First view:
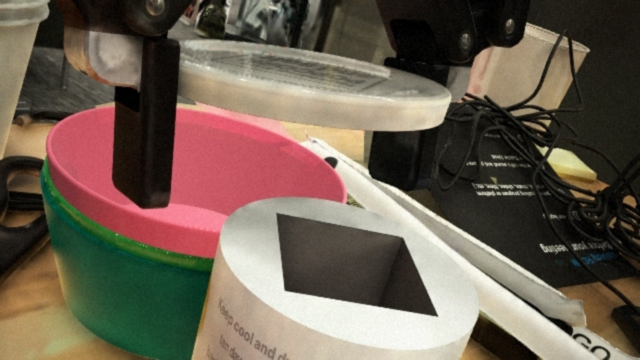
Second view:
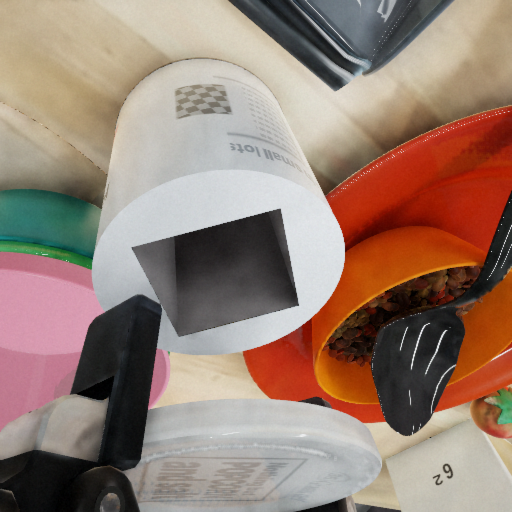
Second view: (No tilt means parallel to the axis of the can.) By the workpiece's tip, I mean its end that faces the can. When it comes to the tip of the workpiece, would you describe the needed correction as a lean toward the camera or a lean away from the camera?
Away
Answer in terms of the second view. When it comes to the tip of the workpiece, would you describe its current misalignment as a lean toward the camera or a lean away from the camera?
Toward
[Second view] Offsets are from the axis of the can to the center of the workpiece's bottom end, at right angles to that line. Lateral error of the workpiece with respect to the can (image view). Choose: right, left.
Left
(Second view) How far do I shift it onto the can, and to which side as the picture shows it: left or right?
6 mm to the right
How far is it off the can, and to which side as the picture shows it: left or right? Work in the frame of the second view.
6 mm to the left
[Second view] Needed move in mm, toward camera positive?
27 mm
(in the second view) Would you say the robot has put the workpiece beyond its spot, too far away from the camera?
Yes
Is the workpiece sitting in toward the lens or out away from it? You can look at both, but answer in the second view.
out
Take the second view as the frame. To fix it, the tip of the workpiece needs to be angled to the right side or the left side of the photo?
It needs to be angled to the left side.
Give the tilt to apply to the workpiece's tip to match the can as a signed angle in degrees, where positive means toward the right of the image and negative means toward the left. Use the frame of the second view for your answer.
-6°
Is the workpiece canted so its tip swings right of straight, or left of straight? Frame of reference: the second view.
Right
